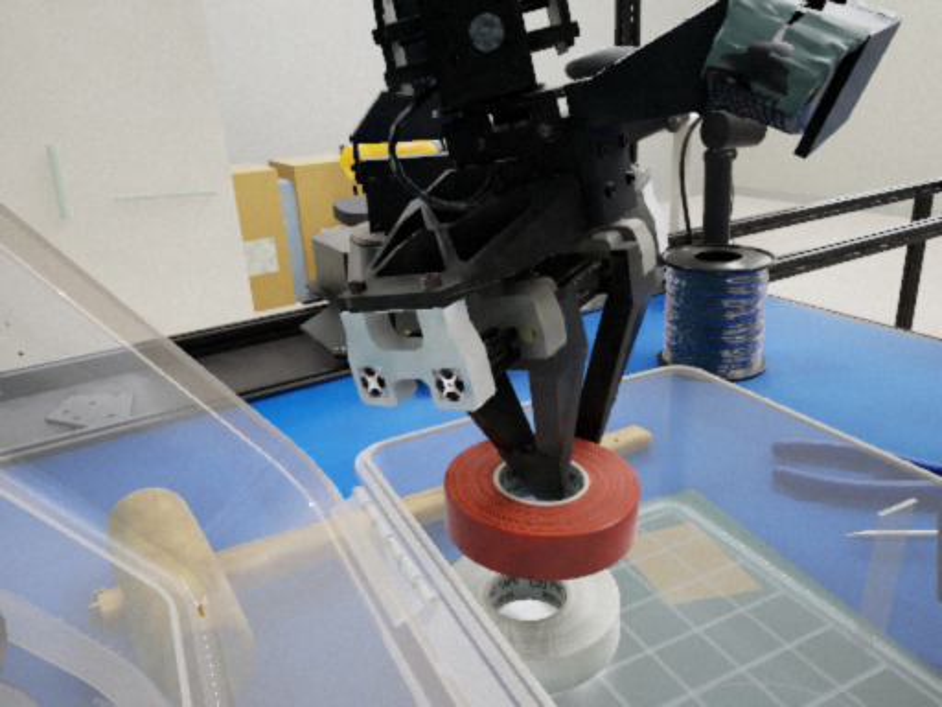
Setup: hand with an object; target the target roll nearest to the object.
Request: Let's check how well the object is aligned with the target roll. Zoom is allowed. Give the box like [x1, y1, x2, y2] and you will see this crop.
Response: [330, 347, 690, 707]
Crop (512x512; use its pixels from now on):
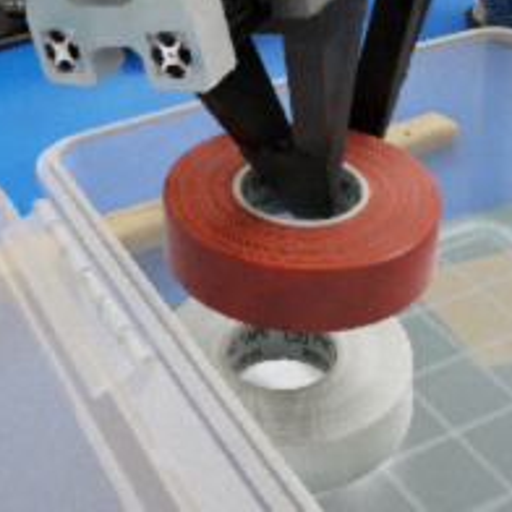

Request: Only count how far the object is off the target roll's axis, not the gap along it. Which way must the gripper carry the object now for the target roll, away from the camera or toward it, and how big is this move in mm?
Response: Away from the camera, 1.7 mm.

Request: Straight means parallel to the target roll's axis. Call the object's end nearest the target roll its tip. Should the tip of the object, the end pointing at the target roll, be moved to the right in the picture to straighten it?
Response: Yes

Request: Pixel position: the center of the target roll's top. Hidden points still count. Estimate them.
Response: (281,349)

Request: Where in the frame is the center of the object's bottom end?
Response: (299,245)

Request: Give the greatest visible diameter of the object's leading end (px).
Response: 274 px

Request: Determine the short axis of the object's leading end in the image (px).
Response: 158 px

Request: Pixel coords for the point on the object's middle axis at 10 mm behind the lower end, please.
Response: (300,213)

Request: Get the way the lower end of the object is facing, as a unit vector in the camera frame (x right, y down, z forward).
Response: [0.01, 0.93, 0.37]

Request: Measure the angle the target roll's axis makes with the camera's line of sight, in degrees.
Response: 51.1°

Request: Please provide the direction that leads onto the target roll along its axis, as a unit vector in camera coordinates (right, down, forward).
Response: [0.06, 0.93, 0.35]

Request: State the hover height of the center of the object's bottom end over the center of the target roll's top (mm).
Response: 35.5 mm

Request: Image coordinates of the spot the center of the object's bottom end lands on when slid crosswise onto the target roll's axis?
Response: (277,242)

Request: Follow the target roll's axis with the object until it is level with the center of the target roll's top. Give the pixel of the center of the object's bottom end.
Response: (301,353)

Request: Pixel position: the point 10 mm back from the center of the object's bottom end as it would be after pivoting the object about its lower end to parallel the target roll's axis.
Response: (298,213)

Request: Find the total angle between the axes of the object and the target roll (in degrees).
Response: 3.1°
